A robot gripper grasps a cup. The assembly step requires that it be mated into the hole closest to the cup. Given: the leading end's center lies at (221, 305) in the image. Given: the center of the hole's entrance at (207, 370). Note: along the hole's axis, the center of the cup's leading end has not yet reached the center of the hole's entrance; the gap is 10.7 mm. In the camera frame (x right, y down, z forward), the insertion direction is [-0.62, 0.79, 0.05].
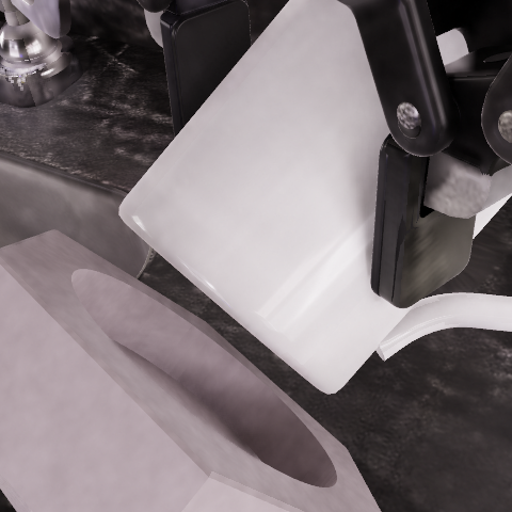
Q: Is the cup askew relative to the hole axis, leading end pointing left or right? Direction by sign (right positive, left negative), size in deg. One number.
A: -2
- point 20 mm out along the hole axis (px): (265, 296)
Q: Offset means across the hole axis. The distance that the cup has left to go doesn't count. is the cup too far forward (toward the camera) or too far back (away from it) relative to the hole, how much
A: too far back, 17.1 mm
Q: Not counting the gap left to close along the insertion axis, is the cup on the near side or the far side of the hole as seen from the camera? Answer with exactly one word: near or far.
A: far
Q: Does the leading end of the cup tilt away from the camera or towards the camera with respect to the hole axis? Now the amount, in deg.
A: towards, 6 deg
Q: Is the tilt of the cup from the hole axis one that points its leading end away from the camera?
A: no
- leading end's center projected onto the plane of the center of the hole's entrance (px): (194, 340)
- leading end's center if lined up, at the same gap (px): (238, 331)
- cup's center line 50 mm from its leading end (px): (358, 146)
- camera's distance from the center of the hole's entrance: 15.4 cm
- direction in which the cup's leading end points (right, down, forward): [-0.65, 0.76, -0.06]
